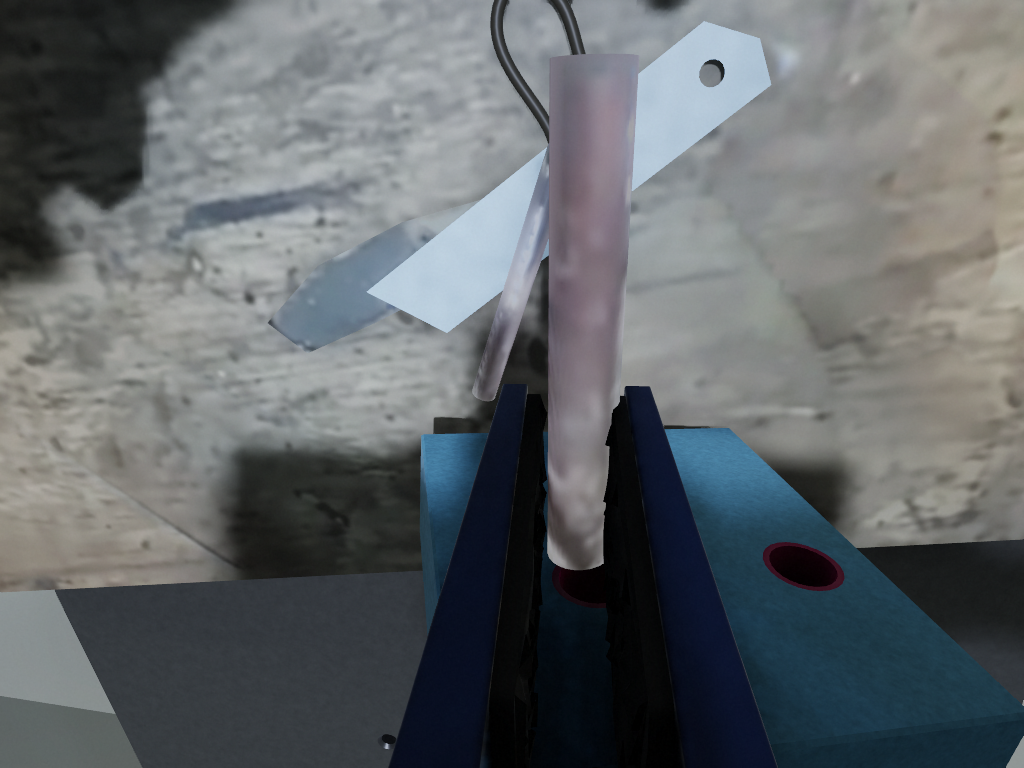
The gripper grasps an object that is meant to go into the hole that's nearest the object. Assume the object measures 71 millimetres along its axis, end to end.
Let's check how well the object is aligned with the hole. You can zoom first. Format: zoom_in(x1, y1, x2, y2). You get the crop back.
zoom_in(380, 270, 750, 640)
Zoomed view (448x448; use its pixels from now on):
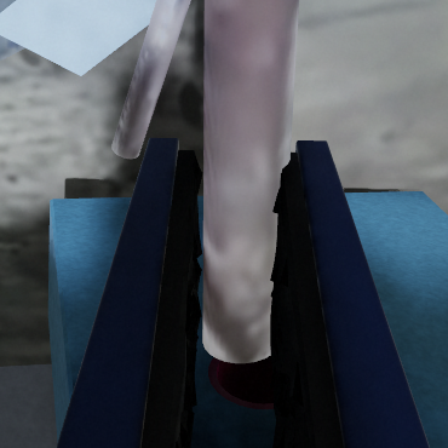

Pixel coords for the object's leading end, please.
(241, 340)

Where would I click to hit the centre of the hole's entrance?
(258, 375)

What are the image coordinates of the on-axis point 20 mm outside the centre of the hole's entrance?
(278, 249)

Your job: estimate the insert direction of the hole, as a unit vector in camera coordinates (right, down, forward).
[-0.07, 0.92, 0.39]

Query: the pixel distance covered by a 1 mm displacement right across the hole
7.5

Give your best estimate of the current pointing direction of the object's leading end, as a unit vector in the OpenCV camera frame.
[0.02, 0.91, 0.40]

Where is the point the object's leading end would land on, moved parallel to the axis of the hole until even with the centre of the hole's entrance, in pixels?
(236, 372)

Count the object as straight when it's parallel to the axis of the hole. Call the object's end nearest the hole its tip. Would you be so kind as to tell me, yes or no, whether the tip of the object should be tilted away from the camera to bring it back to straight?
No

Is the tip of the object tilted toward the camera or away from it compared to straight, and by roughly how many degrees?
Away from the camera, 2°

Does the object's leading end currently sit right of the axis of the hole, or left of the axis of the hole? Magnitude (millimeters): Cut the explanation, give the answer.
Left, 3.0 mm

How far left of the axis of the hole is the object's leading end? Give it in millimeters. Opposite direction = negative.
+3.0

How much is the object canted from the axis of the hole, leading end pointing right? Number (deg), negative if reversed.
+5

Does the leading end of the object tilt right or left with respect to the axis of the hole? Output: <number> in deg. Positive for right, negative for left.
+5

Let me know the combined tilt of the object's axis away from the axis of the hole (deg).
5°
